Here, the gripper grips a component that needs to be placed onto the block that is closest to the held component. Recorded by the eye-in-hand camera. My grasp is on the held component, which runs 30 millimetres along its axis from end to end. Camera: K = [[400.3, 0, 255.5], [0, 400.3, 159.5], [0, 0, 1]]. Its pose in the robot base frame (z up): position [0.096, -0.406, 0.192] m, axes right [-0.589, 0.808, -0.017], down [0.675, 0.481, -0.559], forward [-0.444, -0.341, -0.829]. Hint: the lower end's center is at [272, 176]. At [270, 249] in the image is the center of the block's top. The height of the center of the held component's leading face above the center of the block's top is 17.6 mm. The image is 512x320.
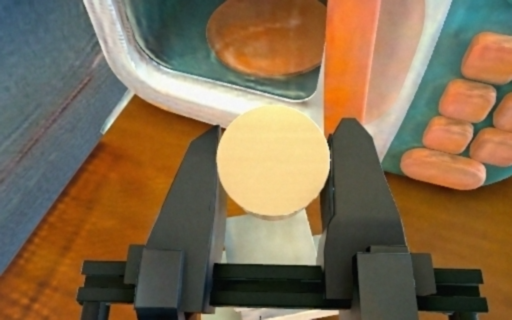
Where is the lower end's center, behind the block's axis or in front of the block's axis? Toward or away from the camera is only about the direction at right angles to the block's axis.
behind
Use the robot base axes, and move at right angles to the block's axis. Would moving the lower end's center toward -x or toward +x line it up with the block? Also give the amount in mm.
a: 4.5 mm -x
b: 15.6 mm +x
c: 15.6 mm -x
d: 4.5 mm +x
b
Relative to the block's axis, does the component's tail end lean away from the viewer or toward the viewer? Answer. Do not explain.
toward
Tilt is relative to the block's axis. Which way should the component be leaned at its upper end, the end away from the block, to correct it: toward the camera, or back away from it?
Back away from it
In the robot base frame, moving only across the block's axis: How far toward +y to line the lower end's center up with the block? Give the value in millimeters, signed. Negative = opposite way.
+10.2
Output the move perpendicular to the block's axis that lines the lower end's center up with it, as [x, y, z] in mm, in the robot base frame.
[15.6, 10.2, 0.0]
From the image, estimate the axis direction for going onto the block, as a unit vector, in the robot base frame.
[0.00, 0.00, -1.00]
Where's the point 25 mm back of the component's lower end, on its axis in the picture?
[272, 162]
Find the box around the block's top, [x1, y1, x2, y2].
[220, 204, 325, 301]
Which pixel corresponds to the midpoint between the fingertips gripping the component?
[273, 134]
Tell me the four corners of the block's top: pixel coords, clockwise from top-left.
[220, 217], [304, 204], [325, 284], [231, 301]
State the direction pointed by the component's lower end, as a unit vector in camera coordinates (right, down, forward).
[0.04, 0.19, 0.98]
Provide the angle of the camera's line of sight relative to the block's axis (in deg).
21°
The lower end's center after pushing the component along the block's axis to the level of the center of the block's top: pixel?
[272, 201]
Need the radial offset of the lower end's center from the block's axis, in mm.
18.6 mm
